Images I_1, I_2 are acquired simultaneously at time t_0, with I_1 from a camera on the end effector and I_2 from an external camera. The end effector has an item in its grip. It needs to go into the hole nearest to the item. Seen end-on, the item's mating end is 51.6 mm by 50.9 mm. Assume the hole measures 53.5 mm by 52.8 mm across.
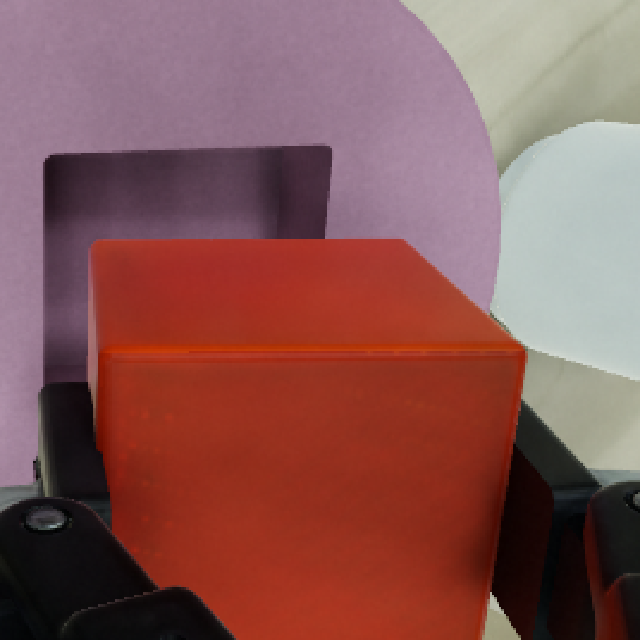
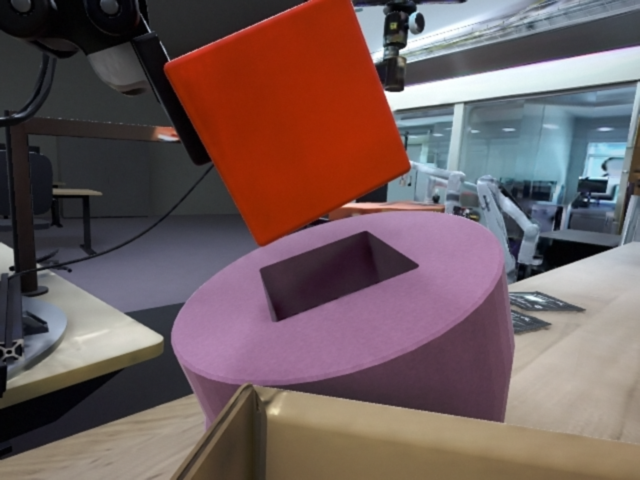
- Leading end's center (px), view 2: (319, 198)
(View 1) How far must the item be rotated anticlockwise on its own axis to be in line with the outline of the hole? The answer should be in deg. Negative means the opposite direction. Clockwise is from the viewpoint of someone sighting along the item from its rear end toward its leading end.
0
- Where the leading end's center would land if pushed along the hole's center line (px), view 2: (340, 271)
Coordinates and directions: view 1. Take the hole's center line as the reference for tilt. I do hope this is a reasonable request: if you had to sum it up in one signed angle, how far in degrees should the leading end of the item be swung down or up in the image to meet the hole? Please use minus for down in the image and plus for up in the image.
+2°
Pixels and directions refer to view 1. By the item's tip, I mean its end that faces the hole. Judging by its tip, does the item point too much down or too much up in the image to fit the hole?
down
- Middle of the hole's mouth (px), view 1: (183, 288)
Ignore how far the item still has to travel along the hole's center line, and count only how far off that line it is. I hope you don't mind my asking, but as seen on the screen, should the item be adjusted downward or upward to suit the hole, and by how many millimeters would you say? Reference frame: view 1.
Upward, 6.9 mm
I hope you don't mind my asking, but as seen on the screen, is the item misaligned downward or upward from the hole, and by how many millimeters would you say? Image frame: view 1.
Downward, 6.9 mm
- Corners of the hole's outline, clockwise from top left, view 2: (258, 268), (366, 230), (421, 266), (272, 323)
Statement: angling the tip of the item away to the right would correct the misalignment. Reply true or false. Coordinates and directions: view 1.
false
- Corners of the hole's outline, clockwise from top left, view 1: (41, 154), (333, 144), (308, 407), (44, 423)
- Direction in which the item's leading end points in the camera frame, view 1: [0.02, -0.37, 0.93]
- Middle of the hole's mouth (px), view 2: (328, 267)
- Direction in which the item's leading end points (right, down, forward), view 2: [0.41, 0.86, 0.30]
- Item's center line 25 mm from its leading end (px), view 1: (261, 446)
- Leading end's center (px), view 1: (239, 383)
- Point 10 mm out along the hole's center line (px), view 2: (321, 245)
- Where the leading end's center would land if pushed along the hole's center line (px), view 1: (197, 322)
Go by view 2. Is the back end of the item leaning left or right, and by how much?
Left, 9°
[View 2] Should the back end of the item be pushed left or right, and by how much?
Right, 9°
